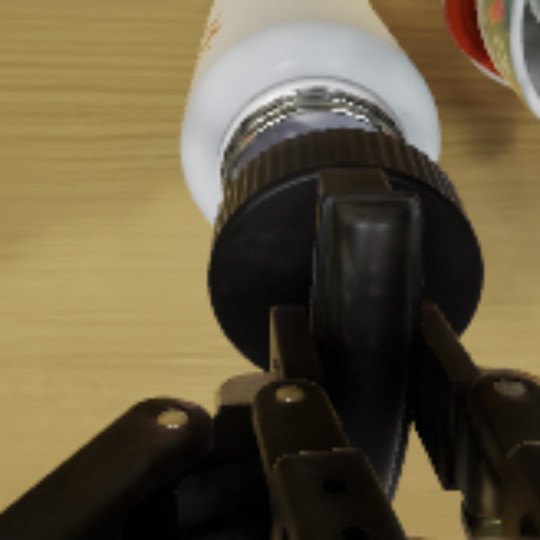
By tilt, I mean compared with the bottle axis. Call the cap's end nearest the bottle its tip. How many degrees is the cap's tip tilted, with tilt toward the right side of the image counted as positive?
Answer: 2°

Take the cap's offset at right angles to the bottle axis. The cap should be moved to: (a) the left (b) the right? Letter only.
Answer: a

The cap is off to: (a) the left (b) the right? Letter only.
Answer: b

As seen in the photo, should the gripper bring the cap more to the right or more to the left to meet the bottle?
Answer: It should bring it more to the left.

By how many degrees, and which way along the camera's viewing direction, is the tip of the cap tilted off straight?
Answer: 4° toward the camera

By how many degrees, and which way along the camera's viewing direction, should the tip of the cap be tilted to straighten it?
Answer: 4° away from the camera
